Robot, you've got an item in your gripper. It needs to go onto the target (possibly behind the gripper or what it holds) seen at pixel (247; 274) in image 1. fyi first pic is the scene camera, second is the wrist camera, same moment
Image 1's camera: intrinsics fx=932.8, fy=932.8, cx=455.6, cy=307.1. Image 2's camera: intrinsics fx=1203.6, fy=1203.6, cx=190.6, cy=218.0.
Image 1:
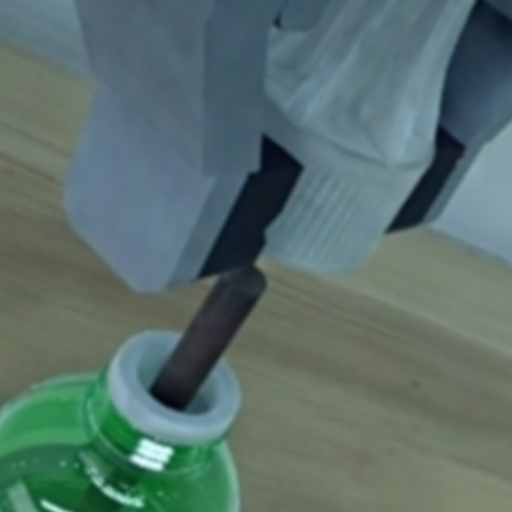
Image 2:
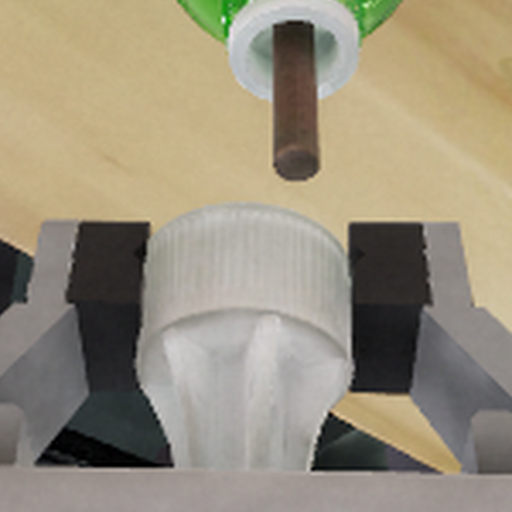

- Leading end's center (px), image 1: (277, 198)
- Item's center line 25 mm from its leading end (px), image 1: (372, 42)
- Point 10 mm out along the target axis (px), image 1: (278, 226)
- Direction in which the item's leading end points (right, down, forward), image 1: [-0.55, 0.68, 0.49]
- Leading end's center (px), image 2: (244, 270)
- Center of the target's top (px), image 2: (296, 167)
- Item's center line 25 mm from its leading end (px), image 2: (242, 427)
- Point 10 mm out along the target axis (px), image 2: (298, 218)
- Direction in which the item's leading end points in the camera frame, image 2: [0.04, -0.75, 0.67]
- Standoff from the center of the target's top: 18 mm
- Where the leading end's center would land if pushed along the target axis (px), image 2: (245, 174)
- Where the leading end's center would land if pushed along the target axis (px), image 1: (218, 291)

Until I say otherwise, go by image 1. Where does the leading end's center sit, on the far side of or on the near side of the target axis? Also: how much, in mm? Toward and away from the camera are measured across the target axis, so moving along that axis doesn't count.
Near side, 7 mm

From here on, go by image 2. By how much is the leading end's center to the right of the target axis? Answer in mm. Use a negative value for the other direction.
-7
